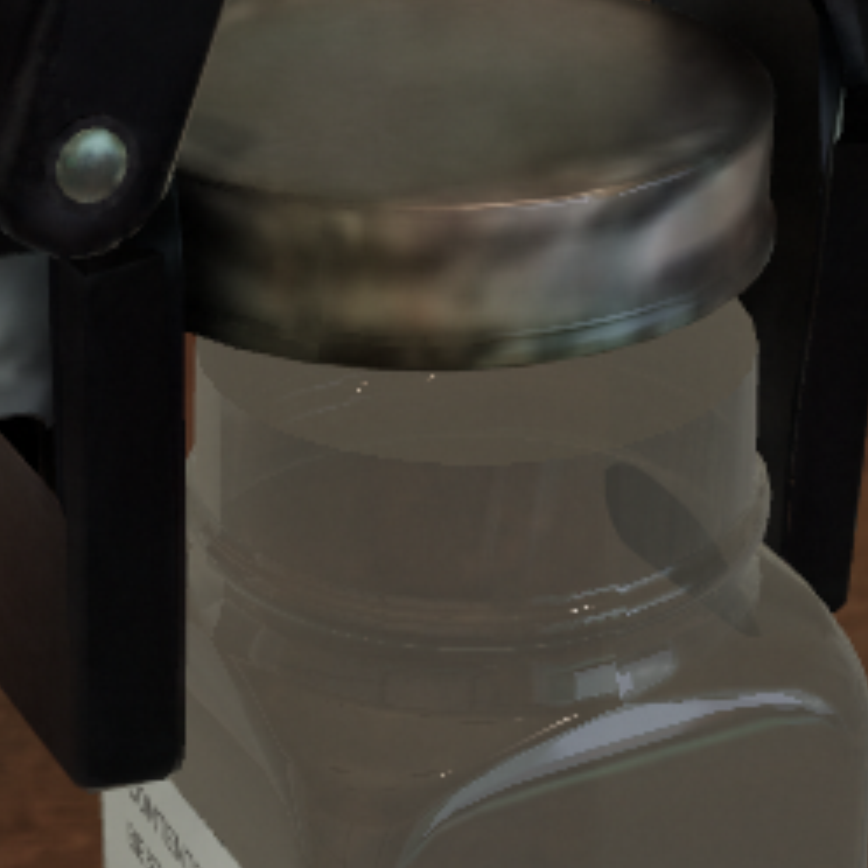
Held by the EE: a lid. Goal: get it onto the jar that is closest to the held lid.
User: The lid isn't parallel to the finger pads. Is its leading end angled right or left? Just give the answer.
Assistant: right
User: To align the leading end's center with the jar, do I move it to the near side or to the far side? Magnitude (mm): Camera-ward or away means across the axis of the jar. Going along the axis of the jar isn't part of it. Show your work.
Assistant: Leading end at (427, 228), jar at (475, 331)
Gap along the axis ≈ 5.0 mm
Pushed straight on, it lands at (426, 298)
Its miss has a component of 32.2 px to the far side
Scale that way ≈ 6.27 px/mm
Offset = 32.2 / 6.27 = 5.1 mm
Final answer: near side, 5.1 mm
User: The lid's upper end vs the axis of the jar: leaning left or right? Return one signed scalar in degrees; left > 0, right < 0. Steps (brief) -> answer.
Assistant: Leading end at (427, 228)
10 mm back along its center line: (428, 85)
If it were straight, that would be at (427, 85)
The difference has a component of 0.9 px right
At about 15.58 px/mm, that's 0.9 / 15.58 = 0.1 mm
Its upper end leans asin(0.1 / 10) = 1° that way, so its leading end points left
Final answer: -1
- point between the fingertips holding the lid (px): (410, 671)
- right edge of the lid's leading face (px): (776, 232)
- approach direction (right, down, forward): [0.02, 0.90, 0.44]
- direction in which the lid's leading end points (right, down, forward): [0.01, 0.90, 0.44]
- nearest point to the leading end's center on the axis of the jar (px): (476, 260)
